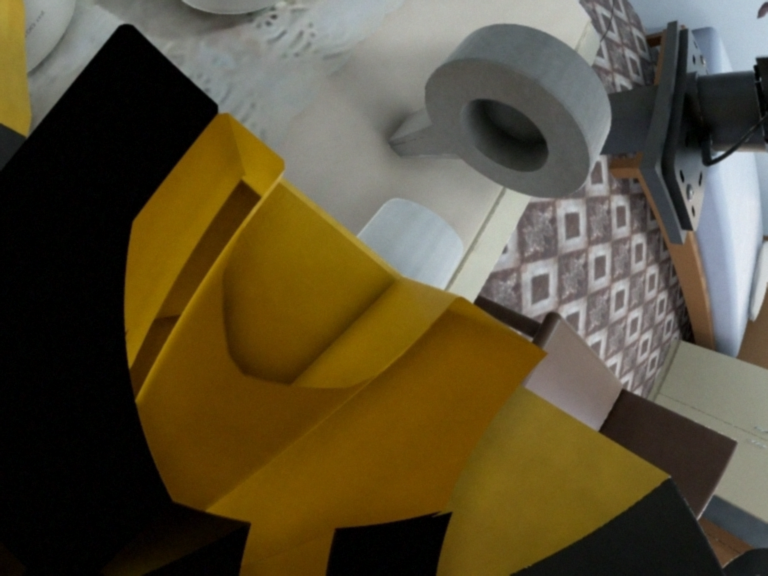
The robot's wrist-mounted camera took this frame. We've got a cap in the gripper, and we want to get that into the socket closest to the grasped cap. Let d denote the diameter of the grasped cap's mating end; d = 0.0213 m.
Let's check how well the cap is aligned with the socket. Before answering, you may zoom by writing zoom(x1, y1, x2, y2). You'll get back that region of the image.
zoom(360, 50, 620, 310)
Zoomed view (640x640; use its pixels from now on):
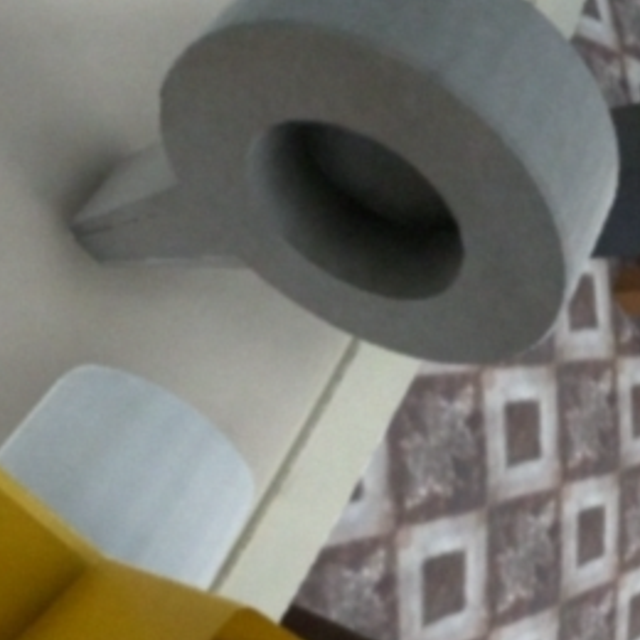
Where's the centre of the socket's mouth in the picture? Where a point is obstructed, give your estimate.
(351, 215)
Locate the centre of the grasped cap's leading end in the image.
(160, 434)
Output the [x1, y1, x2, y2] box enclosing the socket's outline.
[245, 119, 463, 300]
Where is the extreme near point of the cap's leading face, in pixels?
(185, 393)
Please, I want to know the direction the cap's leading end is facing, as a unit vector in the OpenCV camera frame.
[0.55, -0.82, 0.16]
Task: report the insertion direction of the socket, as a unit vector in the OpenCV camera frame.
[0.57, -0.82, 0.07]
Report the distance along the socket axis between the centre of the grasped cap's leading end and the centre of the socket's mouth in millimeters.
25 mm
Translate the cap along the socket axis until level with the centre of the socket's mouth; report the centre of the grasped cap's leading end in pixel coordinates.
(298, 235)
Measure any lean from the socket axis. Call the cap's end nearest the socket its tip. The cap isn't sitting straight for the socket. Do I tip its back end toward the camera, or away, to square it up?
Away
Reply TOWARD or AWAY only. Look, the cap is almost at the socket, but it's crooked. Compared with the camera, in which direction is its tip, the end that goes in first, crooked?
AWAY
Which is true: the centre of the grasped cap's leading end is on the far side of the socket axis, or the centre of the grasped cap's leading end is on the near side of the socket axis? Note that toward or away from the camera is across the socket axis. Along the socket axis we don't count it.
Far side
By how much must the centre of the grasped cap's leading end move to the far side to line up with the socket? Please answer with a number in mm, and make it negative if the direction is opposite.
-8
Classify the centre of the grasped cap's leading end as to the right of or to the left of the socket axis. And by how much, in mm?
3 mm left
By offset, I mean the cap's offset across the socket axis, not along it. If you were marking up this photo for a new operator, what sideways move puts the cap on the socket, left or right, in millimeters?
Right, 3 mm
